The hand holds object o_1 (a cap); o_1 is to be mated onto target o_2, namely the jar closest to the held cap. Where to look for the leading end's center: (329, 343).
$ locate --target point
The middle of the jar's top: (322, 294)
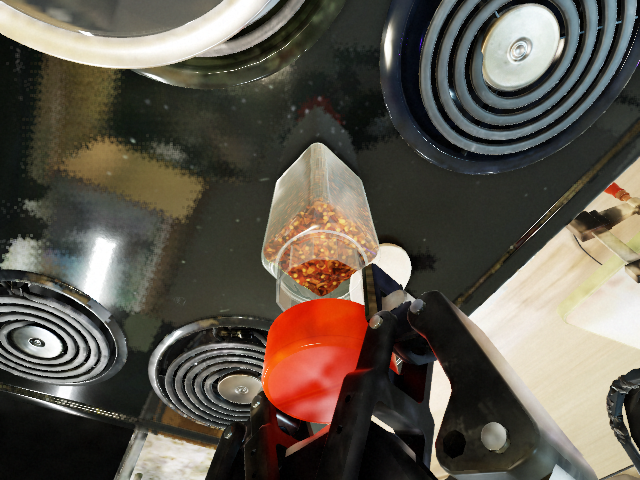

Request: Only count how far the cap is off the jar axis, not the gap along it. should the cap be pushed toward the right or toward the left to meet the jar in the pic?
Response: toward the left
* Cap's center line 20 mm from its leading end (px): (330, 383)
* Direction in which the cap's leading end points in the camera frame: [0.01, -0.56, 0.83]
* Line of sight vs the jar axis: 42 degrees
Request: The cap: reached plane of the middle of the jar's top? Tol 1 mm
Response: No
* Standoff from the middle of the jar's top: 32.9 mm
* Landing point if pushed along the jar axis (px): (327, 294)
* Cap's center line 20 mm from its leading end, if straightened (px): (331, 382)
